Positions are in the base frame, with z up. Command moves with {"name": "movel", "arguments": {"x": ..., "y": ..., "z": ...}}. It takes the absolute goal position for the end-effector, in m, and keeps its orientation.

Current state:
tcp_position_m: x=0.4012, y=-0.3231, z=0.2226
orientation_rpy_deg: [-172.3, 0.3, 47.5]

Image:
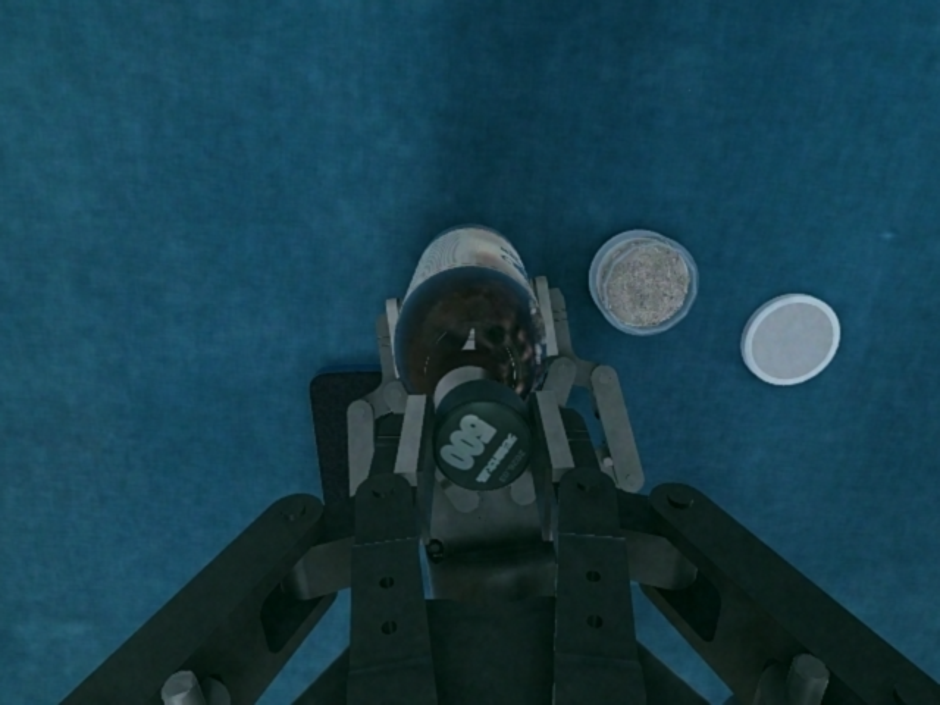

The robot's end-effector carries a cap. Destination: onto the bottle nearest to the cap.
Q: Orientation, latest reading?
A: [-172.3, 0.3, 47.5]
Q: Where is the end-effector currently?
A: x=0.4012, y=-0.3231, z=0.2226
